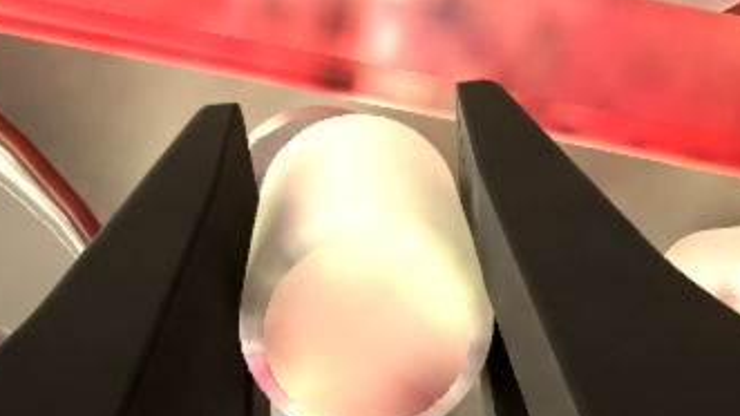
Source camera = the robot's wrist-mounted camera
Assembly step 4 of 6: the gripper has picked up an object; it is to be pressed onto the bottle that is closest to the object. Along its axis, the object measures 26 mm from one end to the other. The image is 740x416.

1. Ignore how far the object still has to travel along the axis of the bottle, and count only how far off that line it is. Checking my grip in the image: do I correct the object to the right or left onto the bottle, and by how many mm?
Left, 4.5 mm
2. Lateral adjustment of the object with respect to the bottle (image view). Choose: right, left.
Left
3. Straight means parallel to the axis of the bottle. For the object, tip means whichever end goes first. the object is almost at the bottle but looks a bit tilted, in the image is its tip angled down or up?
its tip is angled up.
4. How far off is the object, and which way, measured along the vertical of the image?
2.0 mm toward the bottom
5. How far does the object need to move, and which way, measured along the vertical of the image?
2.0 mm toward the top
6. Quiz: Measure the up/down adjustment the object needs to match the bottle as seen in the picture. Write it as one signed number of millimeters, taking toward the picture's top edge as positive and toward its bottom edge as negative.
+2.0 mm
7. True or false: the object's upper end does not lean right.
false
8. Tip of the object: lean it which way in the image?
Right
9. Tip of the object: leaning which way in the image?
Left
